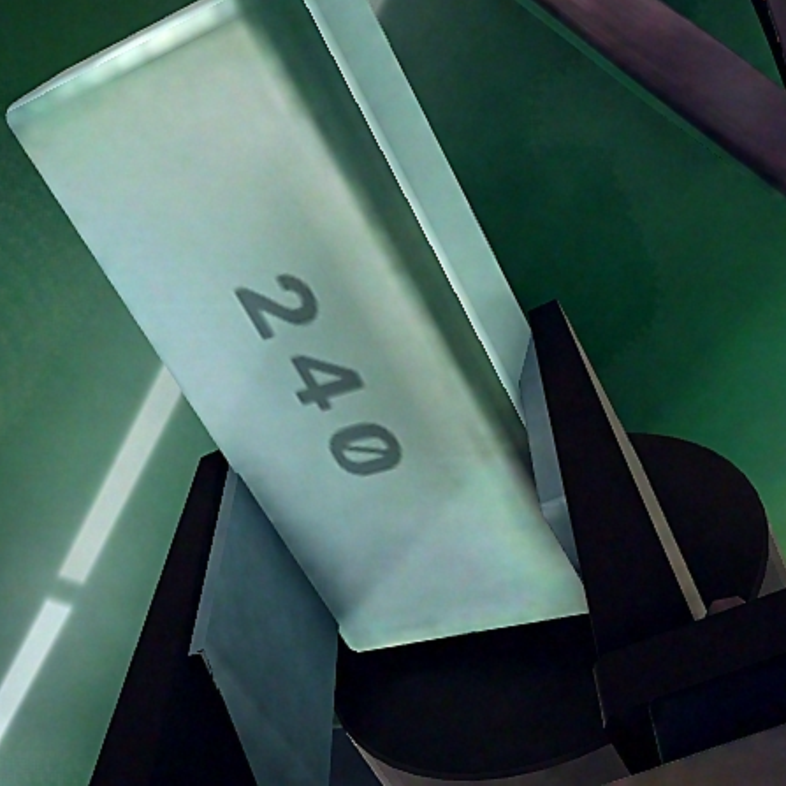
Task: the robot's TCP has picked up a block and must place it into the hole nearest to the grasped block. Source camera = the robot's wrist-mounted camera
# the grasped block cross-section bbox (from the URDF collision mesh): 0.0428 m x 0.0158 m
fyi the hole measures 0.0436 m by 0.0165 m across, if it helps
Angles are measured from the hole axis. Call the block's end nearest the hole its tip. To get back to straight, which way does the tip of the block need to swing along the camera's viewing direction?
Away from the camera

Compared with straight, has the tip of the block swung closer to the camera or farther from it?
closer

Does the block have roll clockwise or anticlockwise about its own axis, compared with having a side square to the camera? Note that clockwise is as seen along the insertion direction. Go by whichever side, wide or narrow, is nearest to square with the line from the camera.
clockwise

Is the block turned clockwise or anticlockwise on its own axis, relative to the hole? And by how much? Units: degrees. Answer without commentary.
clockwise, 16 degrees

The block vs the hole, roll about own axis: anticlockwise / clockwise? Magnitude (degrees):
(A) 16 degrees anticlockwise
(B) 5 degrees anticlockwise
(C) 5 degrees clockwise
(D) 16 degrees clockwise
D

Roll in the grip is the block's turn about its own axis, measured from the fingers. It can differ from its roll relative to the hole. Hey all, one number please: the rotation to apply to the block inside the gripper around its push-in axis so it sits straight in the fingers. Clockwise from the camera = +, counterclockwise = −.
-15°

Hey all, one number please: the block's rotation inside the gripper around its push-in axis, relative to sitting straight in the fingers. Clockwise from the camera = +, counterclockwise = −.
15°

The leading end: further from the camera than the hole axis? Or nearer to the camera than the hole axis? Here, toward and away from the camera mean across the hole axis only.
nearer

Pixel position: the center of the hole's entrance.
(533, 579)

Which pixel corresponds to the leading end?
(490, 598)

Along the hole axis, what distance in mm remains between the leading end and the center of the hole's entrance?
8 mm

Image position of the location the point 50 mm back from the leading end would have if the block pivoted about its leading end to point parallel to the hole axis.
(327, 315)

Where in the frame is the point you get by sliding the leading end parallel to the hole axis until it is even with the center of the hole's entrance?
(512, 636)
